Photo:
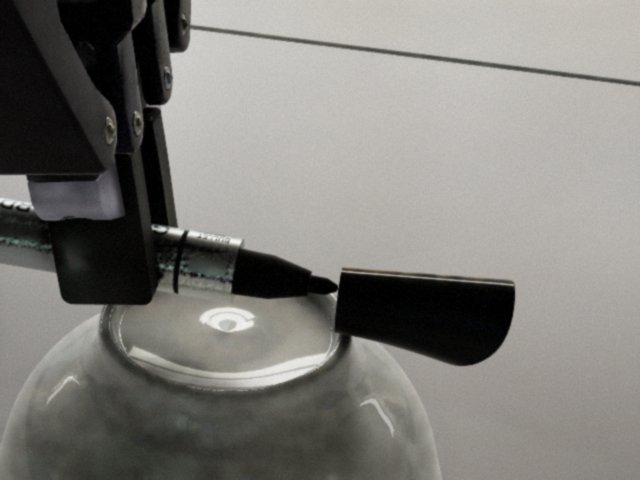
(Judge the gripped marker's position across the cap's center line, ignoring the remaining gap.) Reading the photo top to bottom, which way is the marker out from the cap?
Toward the top

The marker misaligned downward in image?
No

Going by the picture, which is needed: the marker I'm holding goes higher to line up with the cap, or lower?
lower

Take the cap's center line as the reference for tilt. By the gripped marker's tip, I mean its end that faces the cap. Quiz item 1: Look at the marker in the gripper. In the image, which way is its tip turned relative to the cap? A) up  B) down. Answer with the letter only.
B

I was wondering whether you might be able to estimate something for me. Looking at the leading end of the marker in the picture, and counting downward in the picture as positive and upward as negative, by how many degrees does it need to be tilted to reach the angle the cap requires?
-3°
